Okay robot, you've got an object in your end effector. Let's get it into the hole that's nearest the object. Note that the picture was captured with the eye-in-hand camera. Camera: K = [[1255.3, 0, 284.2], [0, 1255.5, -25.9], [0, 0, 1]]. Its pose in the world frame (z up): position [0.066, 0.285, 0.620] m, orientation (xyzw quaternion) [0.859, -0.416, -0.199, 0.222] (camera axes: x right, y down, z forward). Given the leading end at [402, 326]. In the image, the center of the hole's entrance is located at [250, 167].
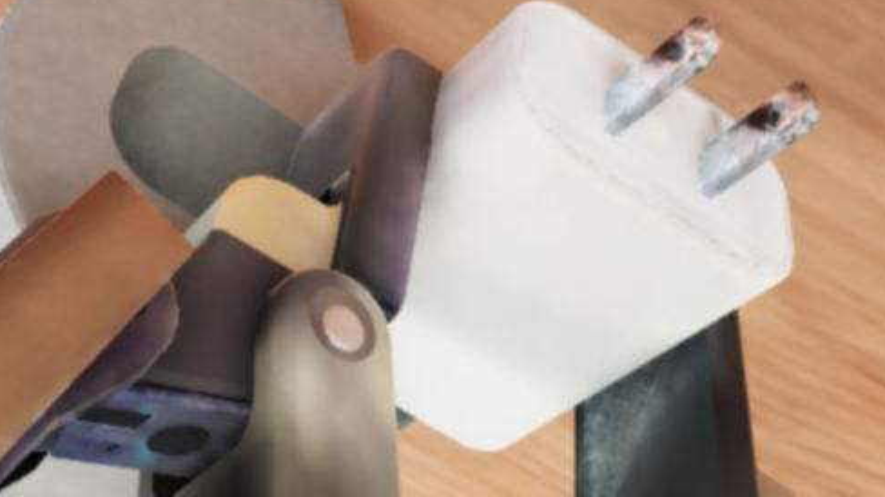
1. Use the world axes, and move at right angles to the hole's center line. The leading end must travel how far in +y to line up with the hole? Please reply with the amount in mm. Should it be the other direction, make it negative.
25
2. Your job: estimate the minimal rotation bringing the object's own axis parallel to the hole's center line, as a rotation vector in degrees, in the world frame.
[0, 5, -3]
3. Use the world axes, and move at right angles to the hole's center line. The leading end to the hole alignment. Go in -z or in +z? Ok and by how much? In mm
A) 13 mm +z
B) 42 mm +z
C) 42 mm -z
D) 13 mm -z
D
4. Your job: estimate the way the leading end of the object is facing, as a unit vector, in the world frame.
[-0.99, -0.05, -0.09]
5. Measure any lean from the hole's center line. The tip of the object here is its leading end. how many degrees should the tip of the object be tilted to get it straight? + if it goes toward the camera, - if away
+6°
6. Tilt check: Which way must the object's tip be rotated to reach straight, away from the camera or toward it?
The tip must be rotated 6° toward the camera.
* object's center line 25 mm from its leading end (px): [525, 233]
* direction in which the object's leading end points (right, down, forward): [-0.52, 0.60, 0.61]
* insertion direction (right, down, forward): [-0.58, 0.63, 0.53]
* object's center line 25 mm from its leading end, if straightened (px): [534, 225]
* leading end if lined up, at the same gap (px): [260, 157]
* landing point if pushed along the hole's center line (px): [391, 335]
